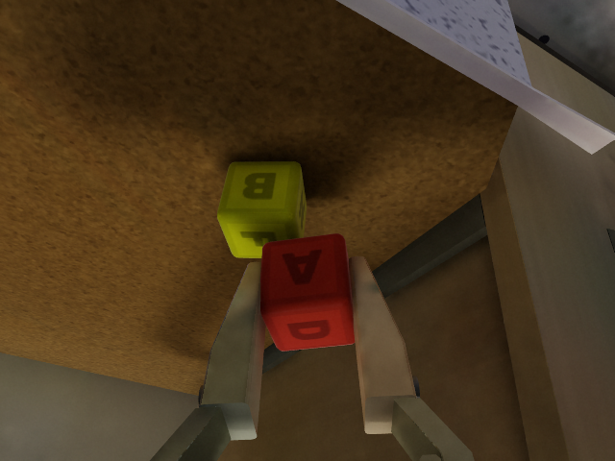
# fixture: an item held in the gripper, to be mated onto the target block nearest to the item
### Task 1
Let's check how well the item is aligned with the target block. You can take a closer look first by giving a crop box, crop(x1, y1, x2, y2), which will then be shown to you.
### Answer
crop(180, 140, 450, 410)
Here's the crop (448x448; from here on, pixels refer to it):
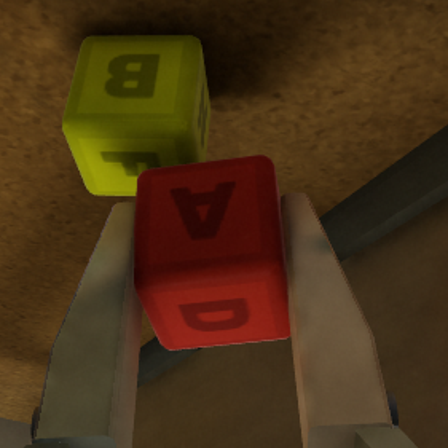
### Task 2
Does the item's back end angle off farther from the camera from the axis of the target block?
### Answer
No
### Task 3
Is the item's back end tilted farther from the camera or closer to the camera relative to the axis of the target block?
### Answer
Closer
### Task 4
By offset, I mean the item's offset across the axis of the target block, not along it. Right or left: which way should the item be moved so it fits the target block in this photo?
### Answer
left
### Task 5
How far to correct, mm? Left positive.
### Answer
22 mm
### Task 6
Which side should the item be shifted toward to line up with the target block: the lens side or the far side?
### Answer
the far side
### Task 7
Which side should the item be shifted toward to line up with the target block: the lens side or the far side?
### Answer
the far side
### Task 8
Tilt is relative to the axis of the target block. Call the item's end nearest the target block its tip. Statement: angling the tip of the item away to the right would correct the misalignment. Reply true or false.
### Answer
true
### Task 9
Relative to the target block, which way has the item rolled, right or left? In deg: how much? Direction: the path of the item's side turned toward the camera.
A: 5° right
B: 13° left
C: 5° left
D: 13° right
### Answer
C
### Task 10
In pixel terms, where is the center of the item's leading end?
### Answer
[214, 198]
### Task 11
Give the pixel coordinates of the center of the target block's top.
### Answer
[133, 166]
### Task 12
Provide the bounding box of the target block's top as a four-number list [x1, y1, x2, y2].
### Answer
[61, 129, 199, 199]
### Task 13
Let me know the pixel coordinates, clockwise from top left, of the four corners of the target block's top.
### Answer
[61, 129], [185, 130], [199, 199], [89, 197]
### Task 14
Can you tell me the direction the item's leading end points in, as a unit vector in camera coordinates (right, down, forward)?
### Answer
[-0.02, -0.75, 0.66]
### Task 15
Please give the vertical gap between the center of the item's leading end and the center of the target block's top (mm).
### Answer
9 mm
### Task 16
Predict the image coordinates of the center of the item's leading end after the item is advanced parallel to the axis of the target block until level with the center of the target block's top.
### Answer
[216, 170]
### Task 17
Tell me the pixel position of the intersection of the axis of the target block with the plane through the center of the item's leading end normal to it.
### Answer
[129, 193]
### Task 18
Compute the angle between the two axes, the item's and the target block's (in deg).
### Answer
8°
